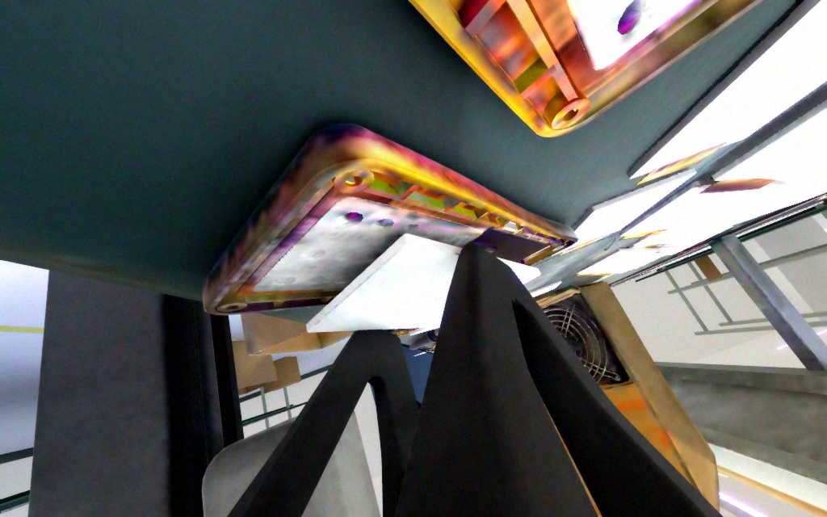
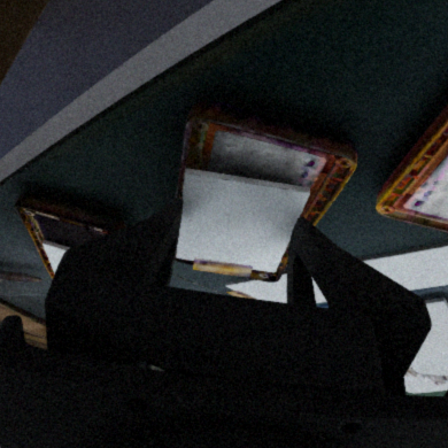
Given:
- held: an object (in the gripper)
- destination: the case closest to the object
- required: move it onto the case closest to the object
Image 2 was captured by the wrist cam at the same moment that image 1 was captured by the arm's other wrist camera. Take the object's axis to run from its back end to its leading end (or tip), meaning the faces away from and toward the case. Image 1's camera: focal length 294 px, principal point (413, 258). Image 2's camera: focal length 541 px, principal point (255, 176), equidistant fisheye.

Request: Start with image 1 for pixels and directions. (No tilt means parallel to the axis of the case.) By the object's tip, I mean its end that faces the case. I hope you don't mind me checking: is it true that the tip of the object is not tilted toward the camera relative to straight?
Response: Yes
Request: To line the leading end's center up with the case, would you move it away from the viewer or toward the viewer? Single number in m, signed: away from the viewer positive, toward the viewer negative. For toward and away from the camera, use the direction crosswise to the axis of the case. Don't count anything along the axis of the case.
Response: 0.0082
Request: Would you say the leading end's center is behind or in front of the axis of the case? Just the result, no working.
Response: in front
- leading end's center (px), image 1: (433, 293)
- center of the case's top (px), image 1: (451, 266)
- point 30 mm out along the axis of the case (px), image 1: (490, 360)
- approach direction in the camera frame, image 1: [-0.33, -0.89, 0.33]
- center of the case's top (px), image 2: (241, 220)
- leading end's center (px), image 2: (236, 224)
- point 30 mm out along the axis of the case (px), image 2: (226, 291)
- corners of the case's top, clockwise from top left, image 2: (182, 110), (365, 156), (275, 284), (165, 258)
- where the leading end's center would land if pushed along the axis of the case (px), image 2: (239, 206)
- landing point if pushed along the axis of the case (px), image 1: (424, 269)
